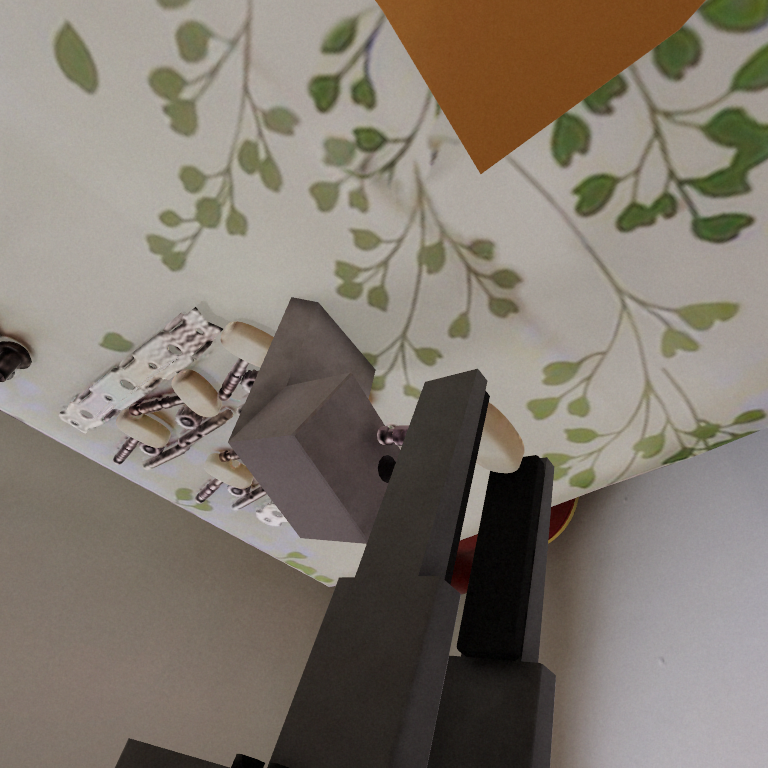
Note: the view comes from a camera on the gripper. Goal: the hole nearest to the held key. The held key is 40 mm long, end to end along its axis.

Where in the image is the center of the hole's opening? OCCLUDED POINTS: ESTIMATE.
(387, 468)
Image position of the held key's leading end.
(383, 435)
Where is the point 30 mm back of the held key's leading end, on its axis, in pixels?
(476, 435)
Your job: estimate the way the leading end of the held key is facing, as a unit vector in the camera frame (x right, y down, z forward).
[-0.71, 0.06, 0.70]
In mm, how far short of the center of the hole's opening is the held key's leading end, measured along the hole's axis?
1 mm
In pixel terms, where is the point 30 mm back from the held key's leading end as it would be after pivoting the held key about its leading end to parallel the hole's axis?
(475, 426)
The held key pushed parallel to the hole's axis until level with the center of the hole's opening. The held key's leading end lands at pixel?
(381, 435)
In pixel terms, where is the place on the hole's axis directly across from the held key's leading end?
(390, 468)
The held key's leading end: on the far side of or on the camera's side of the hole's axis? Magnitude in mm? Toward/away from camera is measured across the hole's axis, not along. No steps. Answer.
Camera's side, 2 mm
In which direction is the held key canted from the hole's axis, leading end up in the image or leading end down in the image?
Up
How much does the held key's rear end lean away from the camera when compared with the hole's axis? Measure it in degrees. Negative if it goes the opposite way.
1
